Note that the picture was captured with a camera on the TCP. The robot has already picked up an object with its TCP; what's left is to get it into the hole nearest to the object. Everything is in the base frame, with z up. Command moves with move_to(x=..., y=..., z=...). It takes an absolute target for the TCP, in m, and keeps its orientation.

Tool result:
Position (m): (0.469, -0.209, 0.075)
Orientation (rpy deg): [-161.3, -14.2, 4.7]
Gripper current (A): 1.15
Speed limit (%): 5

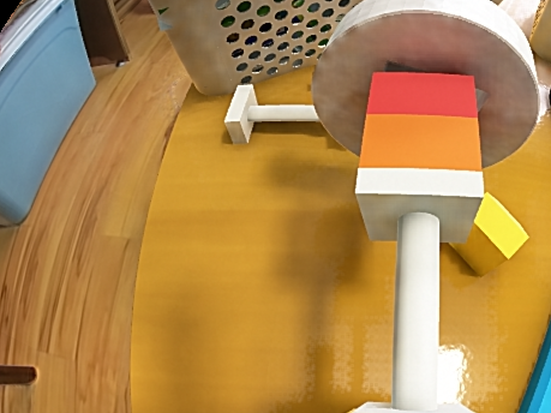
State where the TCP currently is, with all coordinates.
(0.469, -0.209, 0.075)
